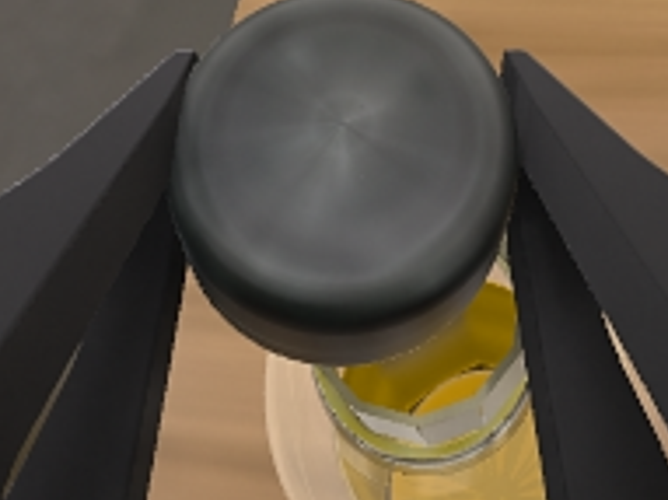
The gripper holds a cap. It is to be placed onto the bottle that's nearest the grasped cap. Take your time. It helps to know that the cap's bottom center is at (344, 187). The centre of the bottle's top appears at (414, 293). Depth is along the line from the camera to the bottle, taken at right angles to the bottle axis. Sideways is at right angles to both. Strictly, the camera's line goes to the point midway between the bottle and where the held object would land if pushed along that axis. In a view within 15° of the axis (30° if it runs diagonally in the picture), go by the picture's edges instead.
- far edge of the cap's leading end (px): (290, 55)
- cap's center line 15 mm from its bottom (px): (343, 135)
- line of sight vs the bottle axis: 18°
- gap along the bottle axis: 35.4 mm
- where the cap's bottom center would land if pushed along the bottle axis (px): (386, 277)
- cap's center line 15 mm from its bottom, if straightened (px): (320, 134)
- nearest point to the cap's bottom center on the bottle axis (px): (378, 204)

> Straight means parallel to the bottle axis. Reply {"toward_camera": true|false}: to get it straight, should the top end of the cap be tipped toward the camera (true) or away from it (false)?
{"toward_camera": false}

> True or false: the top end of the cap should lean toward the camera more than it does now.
False

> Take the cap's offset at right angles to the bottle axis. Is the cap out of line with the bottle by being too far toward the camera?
No

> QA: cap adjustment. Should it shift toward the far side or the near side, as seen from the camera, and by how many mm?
Near side, 4.2 mm

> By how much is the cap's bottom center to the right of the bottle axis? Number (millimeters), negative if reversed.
-2.9

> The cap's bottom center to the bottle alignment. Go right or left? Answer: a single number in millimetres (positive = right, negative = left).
2.9

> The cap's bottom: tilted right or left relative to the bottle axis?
left

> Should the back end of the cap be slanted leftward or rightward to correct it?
It should be slanted leftward.
